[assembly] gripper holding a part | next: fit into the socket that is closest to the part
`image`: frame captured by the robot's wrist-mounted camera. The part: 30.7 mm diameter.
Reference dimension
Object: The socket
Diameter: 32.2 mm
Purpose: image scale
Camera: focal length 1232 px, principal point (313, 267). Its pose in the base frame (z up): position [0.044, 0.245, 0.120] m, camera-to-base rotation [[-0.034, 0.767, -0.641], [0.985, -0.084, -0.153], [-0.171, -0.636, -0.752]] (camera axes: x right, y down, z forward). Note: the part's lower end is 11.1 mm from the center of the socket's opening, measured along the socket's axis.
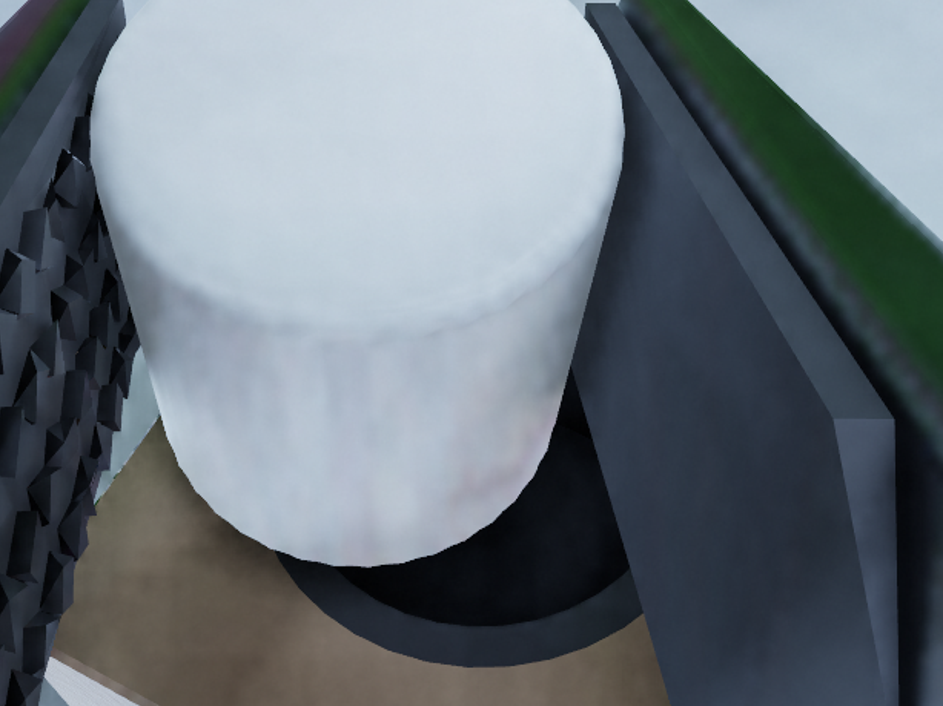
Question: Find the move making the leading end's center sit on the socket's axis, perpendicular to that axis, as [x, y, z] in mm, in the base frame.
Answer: [-0.5, 8.7, 0.0]

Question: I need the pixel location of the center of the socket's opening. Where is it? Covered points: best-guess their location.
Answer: (479, 443)

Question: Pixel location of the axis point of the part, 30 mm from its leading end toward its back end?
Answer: (354, 139)

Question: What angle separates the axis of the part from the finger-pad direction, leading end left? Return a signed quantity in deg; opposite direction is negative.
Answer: -1

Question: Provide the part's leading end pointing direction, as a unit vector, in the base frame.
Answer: [-0.12, -0.14, -0.98]

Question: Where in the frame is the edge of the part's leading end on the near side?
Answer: (385, 571)

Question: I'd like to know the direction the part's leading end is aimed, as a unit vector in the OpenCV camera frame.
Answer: [0.04, 0.55, 0.84]

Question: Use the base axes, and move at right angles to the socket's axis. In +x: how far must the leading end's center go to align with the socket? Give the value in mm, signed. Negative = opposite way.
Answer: -0.5

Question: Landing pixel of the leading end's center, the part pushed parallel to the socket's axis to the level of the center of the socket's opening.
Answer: (376, 455)

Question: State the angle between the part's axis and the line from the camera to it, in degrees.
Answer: 28°

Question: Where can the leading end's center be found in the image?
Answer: (358, 381)

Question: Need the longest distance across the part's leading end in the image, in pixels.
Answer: 393 px

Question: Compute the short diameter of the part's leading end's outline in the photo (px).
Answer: 348 px

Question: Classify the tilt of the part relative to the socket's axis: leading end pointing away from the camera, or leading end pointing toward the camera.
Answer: Away

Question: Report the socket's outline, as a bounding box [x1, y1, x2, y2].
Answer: [291, 293, 678, 625]

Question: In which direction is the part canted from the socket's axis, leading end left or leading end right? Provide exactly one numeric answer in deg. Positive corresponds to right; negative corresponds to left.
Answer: -7

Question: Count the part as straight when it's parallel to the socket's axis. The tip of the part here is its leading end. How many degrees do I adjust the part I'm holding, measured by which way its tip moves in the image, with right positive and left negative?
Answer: 7°
